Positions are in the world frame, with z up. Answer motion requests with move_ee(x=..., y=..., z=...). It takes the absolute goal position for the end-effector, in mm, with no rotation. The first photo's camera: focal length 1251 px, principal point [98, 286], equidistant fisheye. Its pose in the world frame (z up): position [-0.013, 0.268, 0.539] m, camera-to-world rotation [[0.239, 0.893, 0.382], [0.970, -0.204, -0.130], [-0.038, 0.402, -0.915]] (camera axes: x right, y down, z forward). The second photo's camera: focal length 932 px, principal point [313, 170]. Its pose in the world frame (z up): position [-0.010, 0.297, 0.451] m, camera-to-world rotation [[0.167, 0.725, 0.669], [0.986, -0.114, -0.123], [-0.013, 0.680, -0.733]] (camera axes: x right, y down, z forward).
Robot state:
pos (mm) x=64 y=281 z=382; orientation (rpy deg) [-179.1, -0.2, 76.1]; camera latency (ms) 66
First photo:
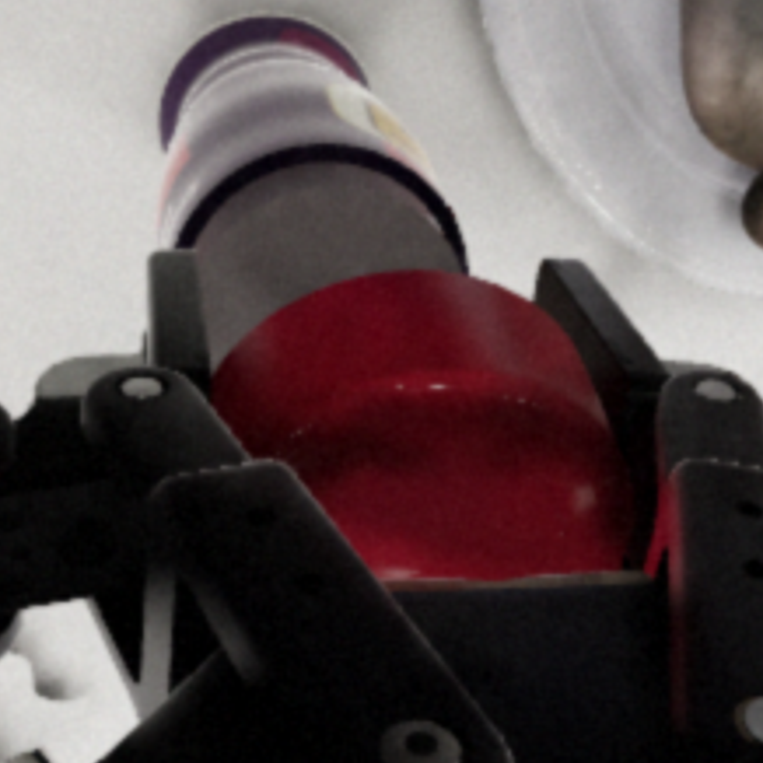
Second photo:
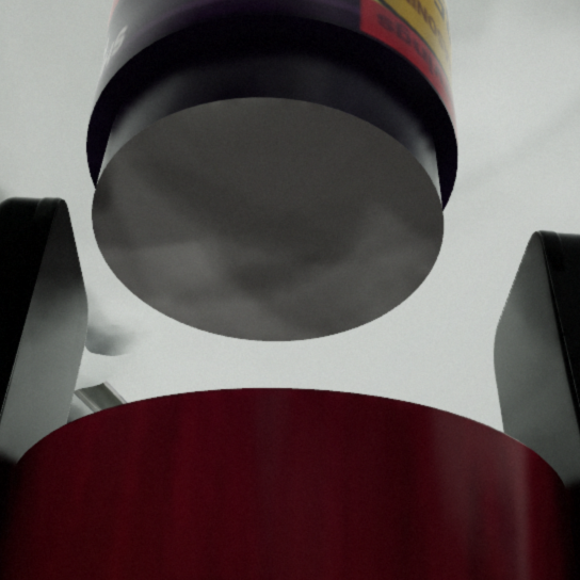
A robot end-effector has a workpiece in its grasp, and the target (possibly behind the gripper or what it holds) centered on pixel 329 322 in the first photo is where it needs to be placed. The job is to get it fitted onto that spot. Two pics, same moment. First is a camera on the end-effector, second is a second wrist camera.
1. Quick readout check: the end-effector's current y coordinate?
281
